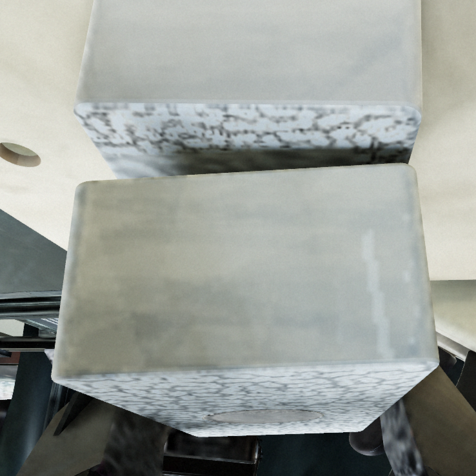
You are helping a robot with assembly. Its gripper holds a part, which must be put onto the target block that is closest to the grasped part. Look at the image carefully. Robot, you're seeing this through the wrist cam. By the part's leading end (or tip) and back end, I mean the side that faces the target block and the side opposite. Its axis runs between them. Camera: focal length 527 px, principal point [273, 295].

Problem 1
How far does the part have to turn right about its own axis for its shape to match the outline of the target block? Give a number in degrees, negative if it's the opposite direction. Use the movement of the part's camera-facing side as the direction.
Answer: -1.1
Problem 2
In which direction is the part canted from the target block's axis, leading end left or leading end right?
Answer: left
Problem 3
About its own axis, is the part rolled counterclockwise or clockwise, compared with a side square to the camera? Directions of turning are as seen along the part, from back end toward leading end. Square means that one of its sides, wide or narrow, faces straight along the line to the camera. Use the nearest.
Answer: counterclockwise
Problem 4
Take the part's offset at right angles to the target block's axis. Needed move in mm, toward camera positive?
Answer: 3.0 mm
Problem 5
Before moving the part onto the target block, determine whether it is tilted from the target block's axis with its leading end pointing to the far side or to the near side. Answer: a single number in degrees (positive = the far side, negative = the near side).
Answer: +1.3
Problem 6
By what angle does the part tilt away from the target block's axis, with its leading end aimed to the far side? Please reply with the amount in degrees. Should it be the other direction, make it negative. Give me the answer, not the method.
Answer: +1.3
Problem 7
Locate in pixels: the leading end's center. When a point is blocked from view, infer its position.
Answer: [265, 286]
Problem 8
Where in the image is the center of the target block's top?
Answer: [268, 249]
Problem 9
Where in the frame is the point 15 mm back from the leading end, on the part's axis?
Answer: [267, 376]
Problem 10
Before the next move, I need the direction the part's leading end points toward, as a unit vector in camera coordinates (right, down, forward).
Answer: [-0.03, -0.94, 0.33]
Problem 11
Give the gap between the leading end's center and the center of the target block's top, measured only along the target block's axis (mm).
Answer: 5.4
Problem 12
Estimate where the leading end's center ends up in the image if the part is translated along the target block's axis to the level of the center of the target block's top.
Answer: [268, 256]
